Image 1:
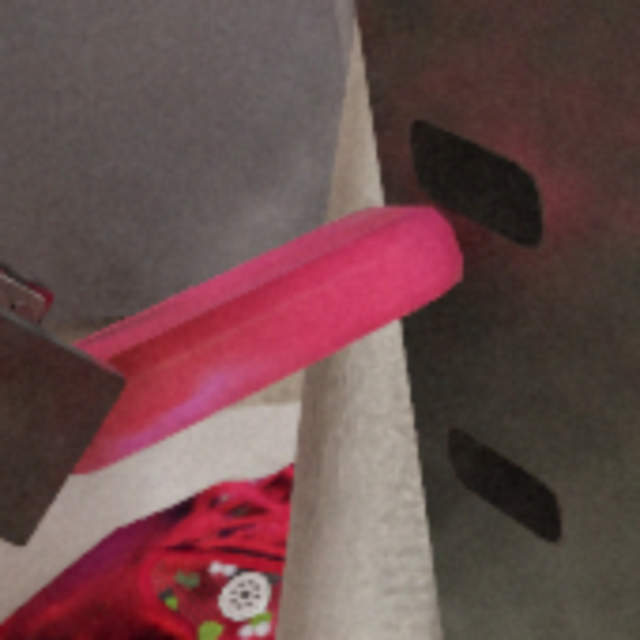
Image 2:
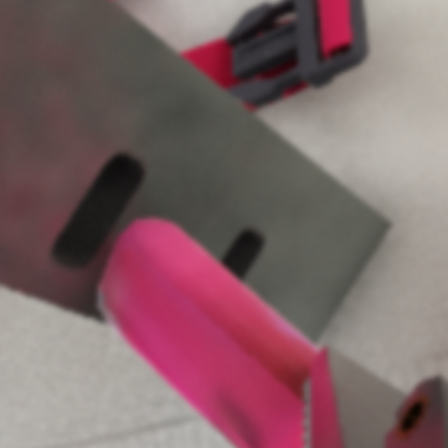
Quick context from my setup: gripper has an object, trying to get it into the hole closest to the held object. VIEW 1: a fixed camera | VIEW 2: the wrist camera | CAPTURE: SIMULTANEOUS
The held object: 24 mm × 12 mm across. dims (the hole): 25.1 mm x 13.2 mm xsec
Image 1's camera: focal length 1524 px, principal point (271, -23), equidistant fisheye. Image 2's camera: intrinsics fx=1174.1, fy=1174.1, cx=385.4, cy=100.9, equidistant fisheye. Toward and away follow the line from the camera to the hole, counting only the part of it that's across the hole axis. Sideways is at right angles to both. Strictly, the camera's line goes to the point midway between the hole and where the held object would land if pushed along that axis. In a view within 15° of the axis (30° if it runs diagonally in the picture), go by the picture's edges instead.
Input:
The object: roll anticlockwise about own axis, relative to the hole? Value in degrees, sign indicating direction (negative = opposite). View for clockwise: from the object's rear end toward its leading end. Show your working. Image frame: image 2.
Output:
Across its leading end, its midline runs from (107, 297) to (139, 215)
Matched to the hole, that would run from (93, 296) to (152, 218)
So it's rolled about 25° anticlockwise
Final answer: +25

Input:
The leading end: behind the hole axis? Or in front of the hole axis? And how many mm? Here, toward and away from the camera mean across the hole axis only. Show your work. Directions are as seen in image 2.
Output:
Image 2: leading end at (123, 257), hole at (98, 212)
Image 1: leading end at (427, 236), hole at (473, 182)
Let g be the gap along the axis, d the offset away from image 2's camera, and s the offset downward in image 2
s ≈ 4.2 mm
In image 2 it looks 9.2 mm out along the axis: 0.8 g + 0.59 d - 0.01 s = 9.2
In image 1 it looks 3.0 mm across the axis (down is positive): 0.68 d - 0.74 s = 3.0
Solving: g = 4.9 mm, d = 9.0 mm
Final answer: behind, 9.0 mm

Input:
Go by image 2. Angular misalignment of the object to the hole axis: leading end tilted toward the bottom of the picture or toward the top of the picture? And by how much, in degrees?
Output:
up, 5°

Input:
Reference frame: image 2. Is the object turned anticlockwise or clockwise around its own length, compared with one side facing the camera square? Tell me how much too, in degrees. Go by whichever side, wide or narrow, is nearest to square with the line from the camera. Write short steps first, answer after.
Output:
Across its leading end, its midline runs from (107, 297) to (139, 215)
Square to the camera, that would run from (89, 293) to (157, 221)
So it's rolled about 36° anticlockwise
Final answer: anticlockwise, 36°
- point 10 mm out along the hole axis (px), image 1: (418, 215)
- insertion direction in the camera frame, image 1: [0.79, -0.36, 0.50]
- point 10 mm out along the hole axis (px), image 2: (132, 237)
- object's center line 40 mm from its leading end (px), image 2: (257, 381)
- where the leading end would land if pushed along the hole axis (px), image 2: (107, 245)
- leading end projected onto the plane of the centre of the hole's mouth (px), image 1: (453, 220)
